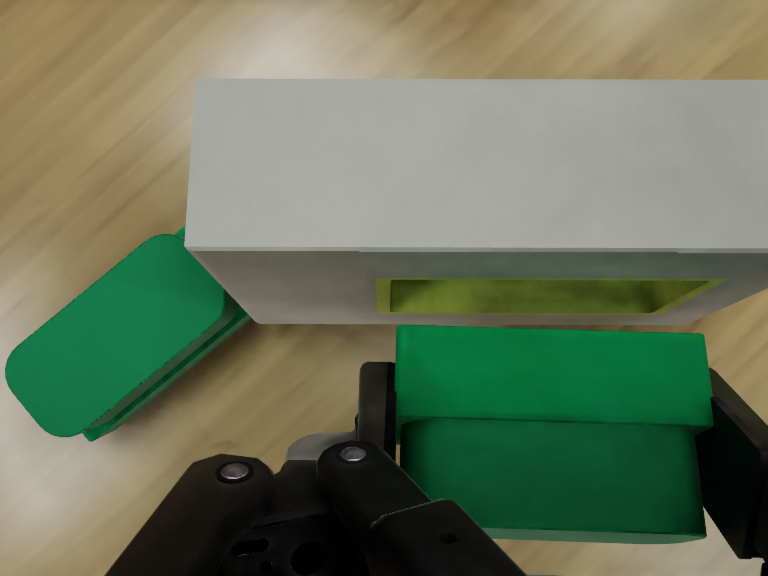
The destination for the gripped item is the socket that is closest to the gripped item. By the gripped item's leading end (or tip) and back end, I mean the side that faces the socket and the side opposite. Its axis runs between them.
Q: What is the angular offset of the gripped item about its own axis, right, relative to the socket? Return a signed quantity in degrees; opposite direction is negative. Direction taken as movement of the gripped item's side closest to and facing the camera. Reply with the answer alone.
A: -1
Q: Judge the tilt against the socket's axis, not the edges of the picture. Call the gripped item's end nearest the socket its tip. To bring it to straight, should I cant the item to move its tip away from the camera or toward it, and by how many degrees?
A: Tip toward the camera, 10°
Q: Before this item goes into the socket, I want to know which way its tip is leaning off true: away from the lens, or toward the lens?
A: Away from the lens
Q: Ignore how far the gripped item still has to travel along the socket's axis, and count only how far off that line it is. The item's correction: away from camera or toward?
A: Away from the camera.
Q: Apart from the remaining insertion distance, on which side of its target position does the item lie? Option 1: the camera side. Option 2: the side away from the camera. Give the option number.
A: 1
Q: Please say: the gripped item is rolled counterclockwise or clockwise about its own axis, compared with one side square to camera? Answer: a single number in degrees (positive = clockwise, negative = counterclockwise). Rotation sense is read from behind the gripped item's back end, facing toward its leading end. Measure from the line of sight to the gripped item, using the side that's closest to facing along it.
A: +11
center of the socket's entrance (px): (534, 298)
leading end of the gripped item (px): (536, 351)
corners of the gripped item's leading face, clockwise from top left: (396, 323), (705, 333), (655, 375), (395, 367)
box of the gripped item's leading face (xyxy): [395, 323, 705, 375]
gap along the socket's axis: 13 mm
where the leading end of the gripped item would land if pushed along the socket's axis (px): (534, 293)
